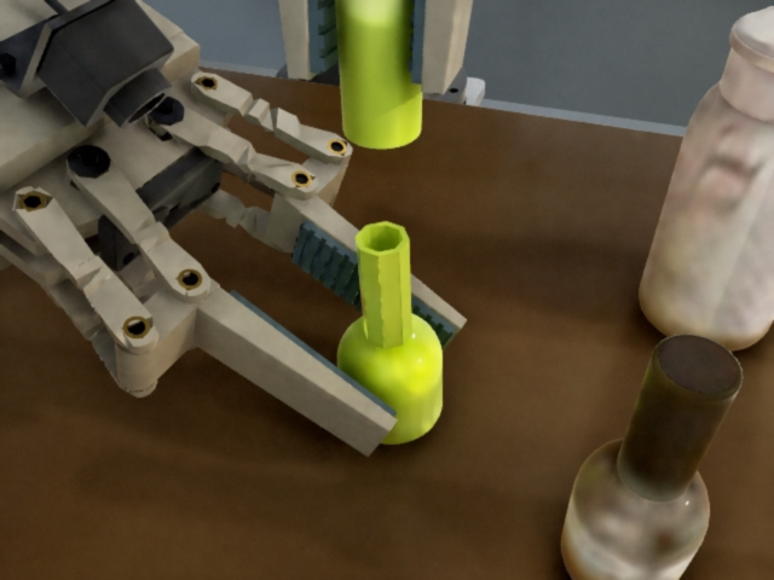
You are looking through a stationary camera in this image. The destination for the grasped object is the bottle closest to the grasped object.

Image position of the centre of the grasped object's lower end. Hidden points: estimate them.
(382, 132)
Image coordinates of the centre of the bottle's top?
(382, 237)
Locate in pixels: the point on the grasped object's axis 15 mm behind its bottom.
(381, 63)
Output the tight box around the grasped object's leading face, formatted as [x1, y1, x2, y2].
[343, 115, 421, 150]
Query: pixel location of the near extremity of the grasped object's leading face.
(383, 150)
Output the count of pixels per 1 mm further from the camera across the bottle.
2.7
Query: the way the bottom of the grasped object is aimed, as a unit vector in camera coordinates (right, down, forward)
[0.01, 0.77, 0.64]
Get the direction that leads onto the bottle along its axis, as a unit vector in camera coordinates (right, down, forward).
[0.04, 0.73, 0.69]
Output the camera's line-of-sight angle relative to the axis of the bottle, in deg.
51
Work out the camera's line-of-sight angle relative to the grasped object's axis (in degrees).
64
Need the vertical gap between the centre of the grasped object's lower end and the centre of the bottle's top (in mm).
25.9
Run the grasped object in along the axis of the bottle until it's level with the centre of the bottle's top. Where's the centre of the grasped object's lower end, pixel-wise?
(386, 227)
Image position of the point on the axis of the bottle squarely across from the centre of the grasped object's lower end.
(376, 141)
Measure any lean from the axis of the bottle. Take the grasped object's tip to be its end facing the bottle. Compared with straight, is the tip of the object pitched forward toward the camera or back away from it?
The tip is pitched forward toward the camera.
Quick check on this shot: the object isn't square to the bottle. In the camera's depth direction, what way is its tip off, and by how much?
Toward the camera, 4°
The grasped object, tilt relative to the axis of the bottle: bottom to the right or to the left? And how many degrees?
2 degrees left
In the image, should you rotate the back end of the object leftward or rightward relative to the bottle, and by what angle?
Leftward, 2°
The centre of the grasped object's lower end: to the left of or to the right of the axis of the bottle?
Right
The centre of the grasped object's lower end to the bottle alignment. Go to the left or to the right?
Left
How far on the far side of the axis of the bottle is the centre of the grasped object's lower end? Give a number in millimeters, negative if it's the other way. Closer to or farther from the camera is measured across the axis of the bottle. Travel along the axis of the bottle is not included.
3.9
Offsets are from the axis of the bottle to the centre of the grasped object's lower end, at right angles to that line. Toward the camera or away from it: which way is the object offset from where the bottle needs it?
Away
